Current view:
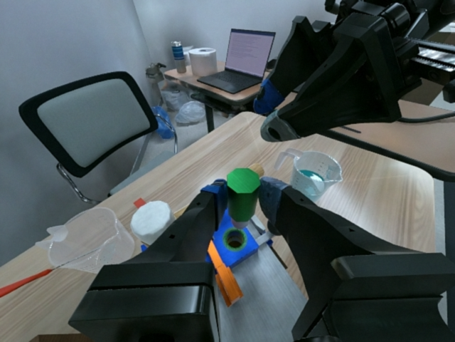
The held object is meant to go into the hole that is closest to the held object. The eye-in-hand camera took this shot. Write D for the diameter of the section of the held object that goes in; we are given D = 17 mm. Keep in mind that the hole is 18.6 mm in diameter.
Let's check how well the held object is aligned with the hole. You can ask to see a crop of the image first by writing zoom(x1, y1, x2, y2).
zoom(200, 170, 300, 270)
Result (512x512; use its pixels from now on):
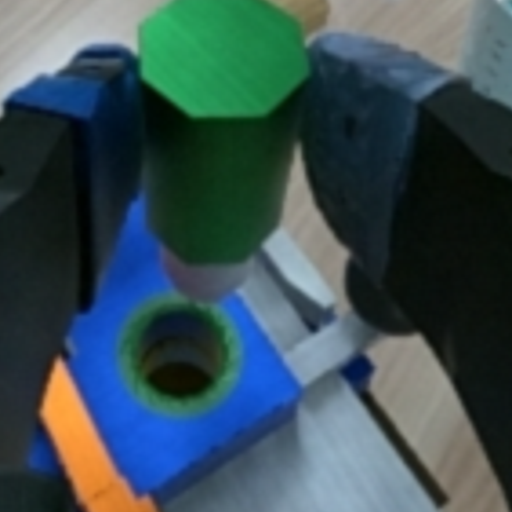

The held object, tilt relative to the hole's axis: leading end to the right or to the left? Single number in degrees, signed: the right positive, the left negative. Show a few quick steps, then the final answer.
Leading end at (205, 267)
50 mm back along its center line: (217, 108)
If it were straight, that would be at (213, 103)
The difference has a component of 4.9 px to the right
At about 6.97 px/mm, that's 4.9 / 6.97 = 0.7 mm
Its top leans asin(0.7 / 50) = 1° that way, so its leading end points to the left
Final answer: -1

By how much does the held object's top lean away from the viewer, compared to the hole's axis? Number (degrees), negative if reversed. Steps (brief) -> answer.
Leading end at (205, 267)
50 mm back along its center line: (217, 108)
If it were straight, that would be at (213, 103)
The difference has a component of 5.0 px toward the viewer
At about 5.62 px/mm, that's 5.0 / 5.62 = 0.9 mm
Its top leans asin(0.9 / 50) = 1° that way, so its leading end points away from the viewer
Final answer: -1

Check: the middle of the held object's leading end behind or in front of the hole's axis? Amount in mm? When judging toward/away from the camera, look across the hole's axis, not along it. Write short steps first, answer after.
Leading end at (205, 267), hole at (179, 350)
Gap along the axis ≈ 33.1 mm
Pushed straight in, it lands at (202, 339)
Its miss has a component of 12.4 px away from the viewer
Scale that way ≈ 4.69 px/mm
Offset = 12.4 / 4.69 = 2.6 mm
Final answer: behind, 2.6 mm

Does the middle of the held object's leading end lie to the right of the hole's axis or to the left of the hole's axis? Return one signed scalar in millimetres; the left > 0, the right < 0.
-4.8

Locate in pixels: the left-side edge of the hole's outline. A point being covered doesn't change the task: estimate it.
(133, 348)

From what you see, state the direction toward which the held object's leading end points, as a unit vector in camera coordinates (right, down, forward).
[0.02, 0.68, 0.73]

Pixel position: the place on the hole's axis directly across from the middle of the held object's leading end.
(179, 279)
